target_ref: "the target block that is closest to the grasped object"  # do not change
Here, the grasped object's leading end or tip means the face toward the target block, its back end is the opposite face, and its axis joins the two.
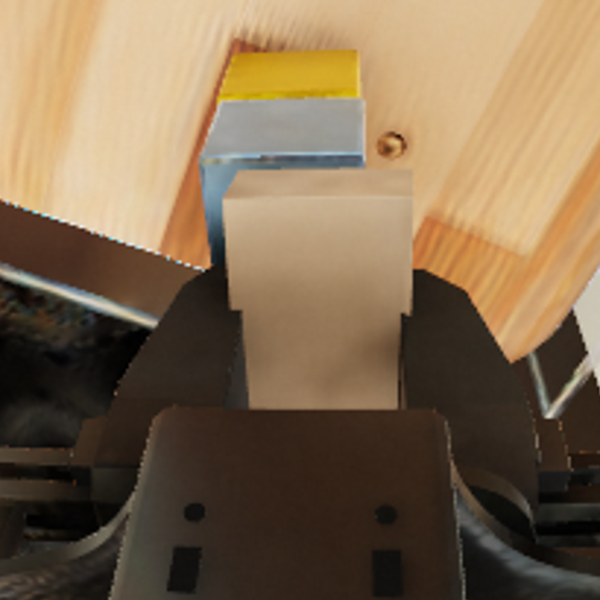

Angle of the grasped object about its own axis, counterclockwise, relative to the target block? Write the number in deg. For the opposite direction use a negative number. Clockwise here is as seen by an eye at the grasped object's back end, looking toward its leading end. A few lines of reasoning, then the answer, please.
Across its leading end, its midline runs from (247, 326) to (409, 327)
Matched to the target block, that would run from (248, 327) to (409, 326)
So it's rolled about 1° clockwise
So: -1
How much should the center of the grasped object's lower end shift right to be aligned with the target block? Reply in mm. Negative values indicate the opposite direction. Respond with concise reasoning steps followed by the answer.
Leading end at (328, 327), target block at (290, 302)
Gap along the axis ≈ 7.0 mm
Pushed straight on, it lands at (329, 305)
Its miss has a component of 39.3 px right
Scale that way ≈ 5.36 px/mm
Offset = 39.3 / 5.36 = 7.3 mm
So: -7.3
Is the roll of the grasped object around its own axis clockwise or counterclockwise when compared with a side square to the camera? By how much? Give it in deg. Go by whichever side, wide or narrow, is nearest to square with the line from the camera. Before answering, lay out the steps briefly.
Across its leading end, its midline runs from (247, 326) to (409, 327)
Square to the camera, that would run from (247, 320) to (408, 333)
So it's rolled about 5° counterclockwise
So: 5° counterclockwise
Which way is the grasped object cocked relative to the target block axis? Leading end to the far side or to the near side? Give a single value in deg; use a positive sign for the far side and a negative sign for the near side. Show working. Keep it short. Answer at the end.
Leading end at (328, 327)
10 mm back along its center line: (325, 354)
If it were straight, that would be at (326, 361)
The difference has a component of 6.3 px to the near side
At about 4.62 px/mm, that's 6.3 / 4.62 = 1.4 mm
Its back end leans asin(1.4 / 10) = 8° that way, so its leading end points to the far side
So: +8
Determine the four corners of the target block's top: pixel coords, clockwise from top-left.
(194, 157), (365, 152), (369, 422), (231, 422)
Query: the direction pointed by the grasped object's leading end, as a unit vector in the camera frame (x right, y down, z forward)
[0.04, -0.50, 0.87]
